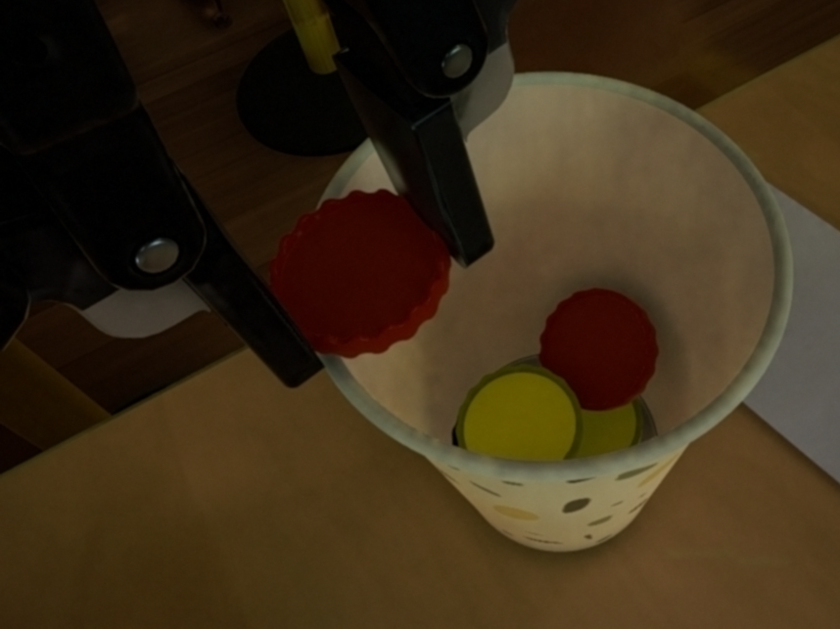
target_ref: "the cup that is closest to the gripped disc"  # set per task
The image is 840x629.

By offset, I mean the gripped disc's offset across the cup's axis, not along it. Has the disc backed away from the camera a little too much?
No
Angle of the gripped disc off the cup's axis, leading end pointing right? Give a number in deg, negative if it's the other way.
5
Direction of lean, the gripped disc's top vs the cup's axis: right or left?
left
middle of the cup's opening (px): [541, 238]
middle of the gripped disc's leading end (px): [365, 279]
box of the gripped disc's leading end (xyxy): [280, 208, 452, 359]
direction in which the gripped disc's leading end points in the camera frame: [0.16, 0.55, 0.82]
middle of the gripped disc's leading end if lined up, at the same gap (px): [540, 234]
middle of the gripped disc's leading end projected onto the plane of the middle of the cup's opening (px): [367, 283]
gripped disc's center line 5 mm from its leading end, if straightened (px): [359, 263]
